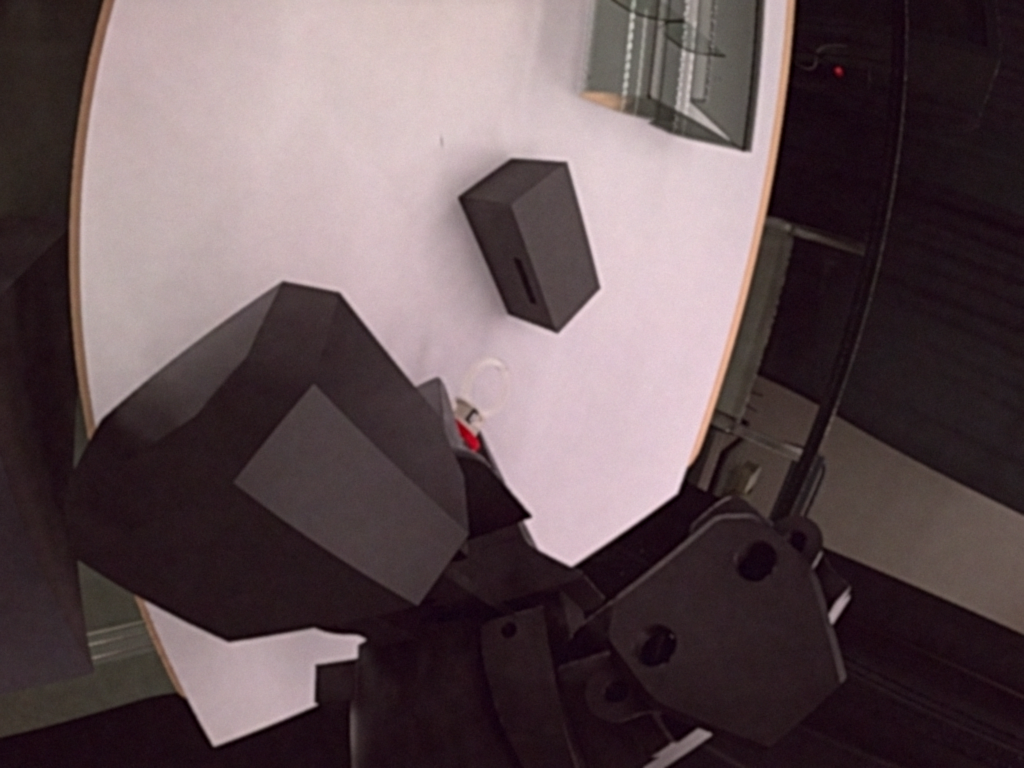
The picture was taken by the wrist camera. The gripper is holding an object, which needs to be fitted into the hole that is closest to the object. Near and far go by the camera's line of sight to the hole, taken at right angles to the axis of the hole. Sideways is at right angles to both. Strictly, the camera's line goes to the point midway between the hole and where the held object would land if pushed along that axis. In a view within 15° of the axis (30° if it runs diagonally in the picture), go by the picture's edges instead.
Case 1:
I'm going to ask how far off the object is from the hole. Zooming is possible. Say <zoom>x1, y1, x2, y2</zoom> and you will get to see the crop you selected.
<zoom>390, 210, 650, 470</zoom>
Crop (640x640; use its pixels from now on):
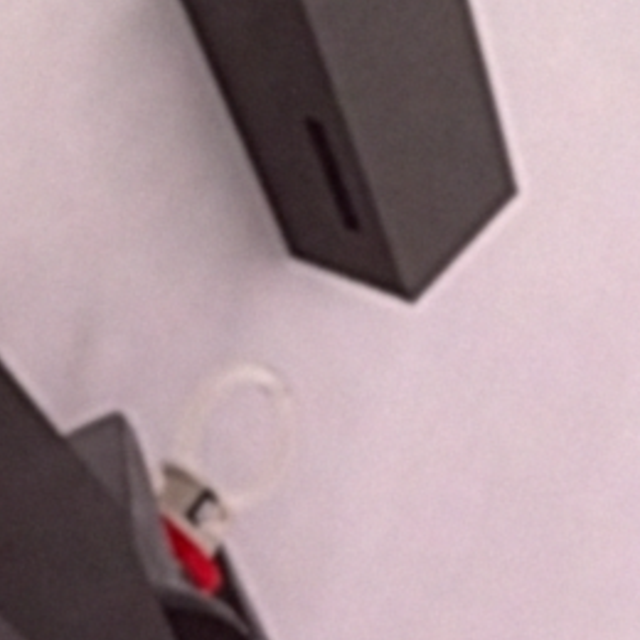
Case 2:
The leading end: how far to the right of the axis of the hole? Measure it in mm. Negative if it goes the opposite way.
16.9
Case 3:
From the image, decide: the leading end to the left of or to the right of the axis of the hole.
Right
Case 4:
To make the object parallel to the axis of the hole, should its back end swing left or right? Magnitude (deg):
5° left
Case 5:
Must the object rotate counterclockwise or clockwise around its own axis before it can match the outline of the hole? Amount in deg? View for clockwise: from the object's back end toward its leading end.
8° clockwise
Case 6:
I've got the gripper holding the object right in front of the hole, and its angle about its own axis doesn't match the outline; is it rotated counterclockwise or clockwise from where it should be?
It's rotated 8° counterclockwise from where it should be.
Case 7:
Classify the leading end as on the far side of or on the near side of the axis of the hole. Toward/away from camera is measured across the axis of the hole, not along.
Far side
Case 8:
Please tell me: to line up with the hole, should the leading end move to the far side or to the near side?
Near side
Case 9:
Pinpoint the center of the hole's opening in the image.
(333, 176)
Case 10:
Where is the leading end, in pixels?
(283, 381)
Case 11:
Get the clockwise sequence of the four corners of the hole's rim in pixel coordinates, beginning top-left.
(300, 115), (321, 120), (363, 235), (344, 228)
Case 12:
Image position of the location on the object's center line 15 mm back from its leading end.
(224, 456)
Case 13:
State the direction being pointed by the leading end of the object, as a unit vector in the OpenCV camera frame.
[0.57, -0.74, 0.36]
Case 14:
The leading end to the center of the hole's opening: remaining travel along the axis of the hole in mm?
29.4 mm
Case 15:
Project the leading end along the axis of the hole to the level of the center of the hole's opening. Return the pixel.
(403, 258)
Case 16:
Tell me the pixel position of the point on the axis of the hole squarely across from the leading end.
(207, 297)
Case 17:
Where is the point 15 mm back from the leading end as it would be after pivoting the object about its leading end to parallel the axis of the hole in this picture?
(217, 451)
